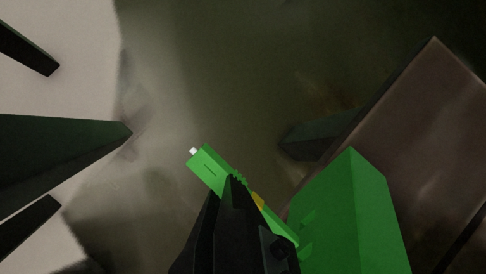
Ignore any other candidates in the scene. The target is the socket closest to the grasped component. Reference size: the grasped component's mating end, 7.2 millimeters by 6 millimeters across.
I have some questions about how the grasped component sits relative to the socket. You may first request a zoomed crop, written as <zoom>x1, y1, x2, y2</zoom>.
<zoom>240, 174, 340, 274</zoom>
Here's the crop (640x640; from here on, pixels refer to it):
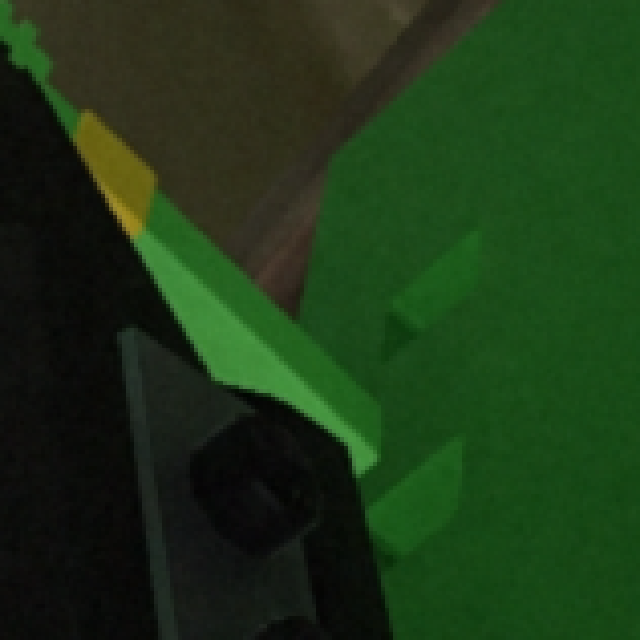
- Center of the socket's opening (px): [405, 515]
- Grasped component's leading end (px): [340, 470]
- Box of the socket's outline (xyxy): [344, 429, 464, 604]
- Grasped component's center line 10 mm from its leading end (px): [217, 351]
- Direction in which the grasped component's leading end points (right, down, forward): [0.71, 0.70, 0.07]
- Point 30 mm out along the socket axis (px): [9, 174]
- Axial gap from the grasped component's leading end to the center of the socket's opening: 3.9 mm
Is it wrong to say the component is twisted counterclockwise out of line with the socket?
No
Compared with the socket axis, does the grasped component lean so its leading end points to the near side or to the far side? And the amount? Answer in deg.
0 degrees
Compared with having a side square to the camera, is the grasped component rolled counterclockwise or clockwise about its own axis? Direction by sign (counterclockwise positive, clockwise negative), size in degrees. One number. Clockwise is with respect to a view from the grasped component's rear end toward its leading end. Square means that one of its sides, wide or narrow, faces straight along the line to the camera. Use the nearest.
-23
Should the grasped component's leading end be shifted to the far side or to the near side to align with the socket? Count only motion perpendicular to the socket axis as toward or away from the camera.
Near side
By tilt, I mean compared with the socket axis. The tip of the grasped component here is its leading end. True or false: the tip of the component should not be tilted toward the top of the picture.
False
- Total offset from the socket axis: 2.2 mm
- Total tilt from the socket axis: 3 degrees
